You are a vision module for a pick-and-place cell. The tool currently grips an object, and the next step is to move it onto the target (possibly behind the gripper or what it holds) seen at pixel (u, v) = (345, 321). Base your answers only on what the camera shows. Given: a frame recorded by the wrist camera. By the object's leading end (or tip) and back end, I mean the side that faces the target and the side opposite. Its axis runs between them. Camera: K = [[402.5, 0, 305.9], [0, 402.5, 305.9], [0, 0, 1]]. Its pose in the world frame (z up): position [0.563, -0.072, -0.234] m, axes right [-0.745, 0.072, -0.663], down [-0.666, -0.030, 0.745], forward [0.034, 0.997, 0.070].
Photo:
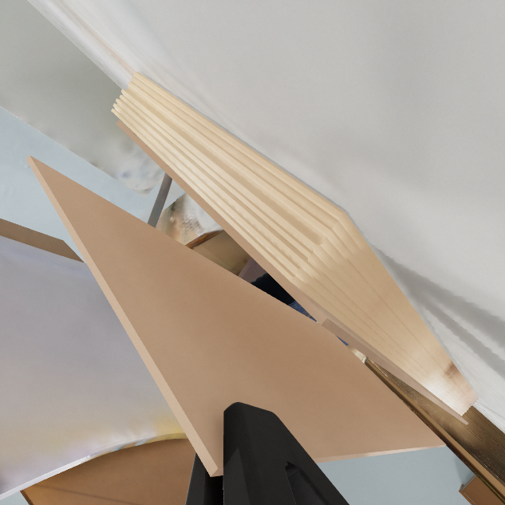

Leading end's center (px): (312, 351)
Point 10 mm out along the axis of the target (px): (334, 334)
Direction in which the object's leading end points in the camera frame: [0.65, -0.75, -0.09]
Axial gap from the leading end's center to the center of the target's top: 23.4 mm
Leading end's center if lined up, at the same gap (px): (318, 351)
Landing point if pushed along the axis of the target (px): (341, 319)
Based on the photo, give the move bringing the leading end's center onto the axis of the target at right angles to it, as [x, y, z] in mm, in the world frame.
[-3.8, 17.1, 0.0]
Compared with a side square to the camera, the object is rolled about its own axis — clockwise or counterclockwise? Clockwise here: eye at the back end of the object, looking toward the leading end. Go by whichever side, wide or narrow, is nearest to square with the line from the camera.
Counterclockwise
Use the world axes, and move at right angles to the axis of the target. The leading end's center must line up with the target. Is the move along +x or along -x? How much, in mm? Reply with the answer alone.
-x, 3.8 mm
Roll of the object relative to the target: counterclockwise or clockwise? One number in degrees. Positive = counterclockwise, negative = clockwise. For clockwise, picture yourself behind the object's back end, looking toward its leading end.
-2.4
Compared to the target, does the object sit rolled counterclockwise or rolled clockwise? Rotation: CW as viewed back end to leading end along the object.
Clockwise
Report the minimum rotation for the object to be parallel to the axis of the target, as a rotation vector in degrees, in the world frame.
[1, 0, 0]
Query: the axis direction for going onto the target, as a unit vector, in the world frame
[0.00, 0.00, -1.00]
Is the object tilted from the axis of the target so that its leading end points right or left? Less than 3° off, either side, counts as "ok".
ok
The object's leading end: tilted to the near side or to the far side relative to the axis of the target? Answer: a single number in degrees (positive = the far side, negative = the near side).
-1.5
